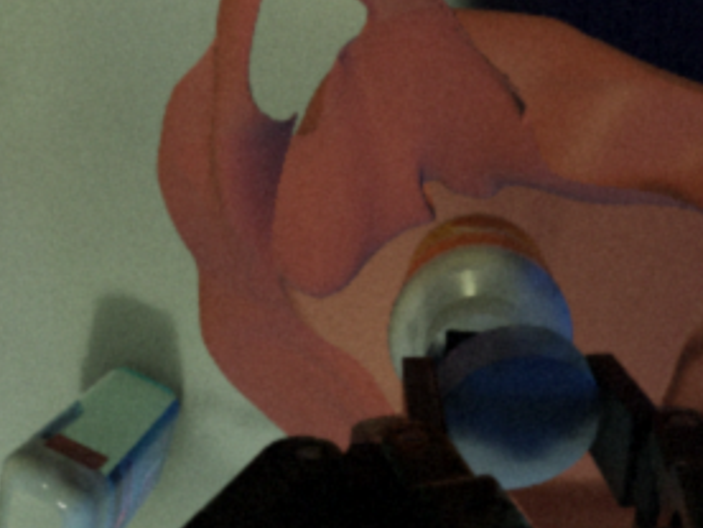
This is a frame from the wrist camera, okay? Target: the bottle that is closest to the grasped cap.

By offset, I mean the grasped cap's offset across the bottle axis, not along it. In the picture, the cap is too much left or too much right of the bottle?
Too much right
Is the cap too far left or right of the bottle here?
right
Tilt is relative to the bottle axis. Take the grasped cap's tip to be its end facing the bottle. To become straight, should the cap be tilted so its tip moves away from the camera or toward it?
It should be tilted so its tip moves away from the camera.
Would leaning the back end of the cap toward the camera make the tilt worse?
No
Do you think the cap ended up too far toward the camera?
Yes
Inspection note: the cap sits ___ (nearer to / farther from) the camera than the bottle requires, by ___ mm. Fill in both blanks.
Nearer to, 1 mm
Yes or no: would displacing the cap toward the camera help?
No
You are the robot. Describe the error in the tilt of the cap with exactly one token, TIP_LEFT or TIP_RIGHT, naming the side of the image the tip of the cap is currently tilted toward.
TIP_LEFT
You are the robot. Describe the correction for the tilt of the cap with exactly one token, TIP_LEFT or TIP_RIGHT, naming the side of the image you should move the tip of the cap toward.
TIP_RIGHT
